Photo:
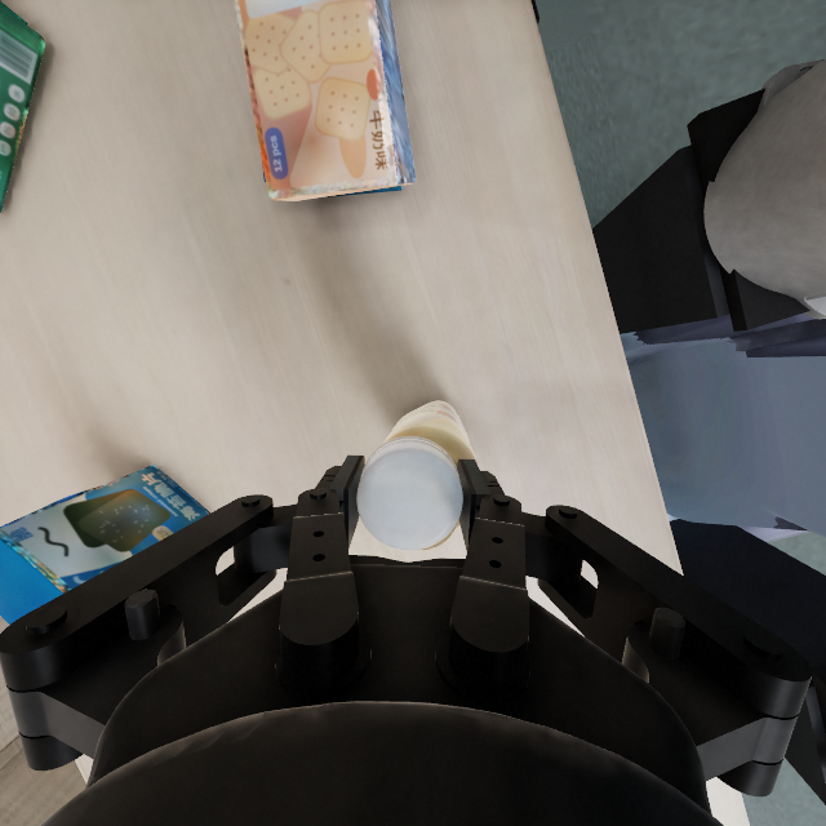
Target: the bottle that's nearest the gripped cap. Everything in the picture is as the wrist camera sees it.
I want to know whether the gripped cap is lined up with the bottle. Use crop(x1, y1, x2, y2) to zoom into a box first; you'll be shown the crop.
crop(290, 300, 580, 590)
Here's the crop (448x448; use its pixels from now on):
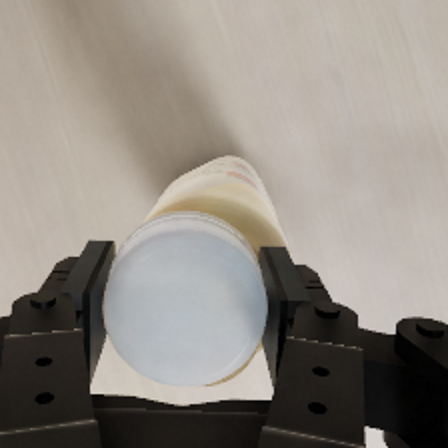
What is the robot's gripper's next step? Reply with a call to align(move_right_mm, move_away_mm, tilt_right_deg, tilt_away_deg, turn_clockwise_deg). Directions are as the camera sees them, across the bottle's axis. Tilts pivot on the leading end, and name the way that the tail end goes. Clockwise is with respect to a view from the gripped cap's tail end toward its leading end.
align(6.5, 15.4, -5, 0, 0)
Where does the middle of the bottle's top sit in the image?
(198, 329)
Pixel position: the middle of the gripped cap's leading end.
(185, 284)
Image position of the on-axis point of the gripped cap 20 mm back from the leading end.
(185, 312)
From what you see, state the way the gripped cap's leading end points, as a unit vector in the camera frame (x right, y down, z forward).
[0.00, -0.15, 0.99]
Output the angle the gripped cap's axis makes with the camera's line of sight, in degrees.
19.6 deg
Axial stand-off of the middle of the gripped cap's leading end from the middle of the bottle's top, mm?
8.1 mm
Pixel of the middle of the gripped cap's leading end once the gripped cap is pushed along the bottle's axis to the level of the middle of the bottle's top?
(188, 274)
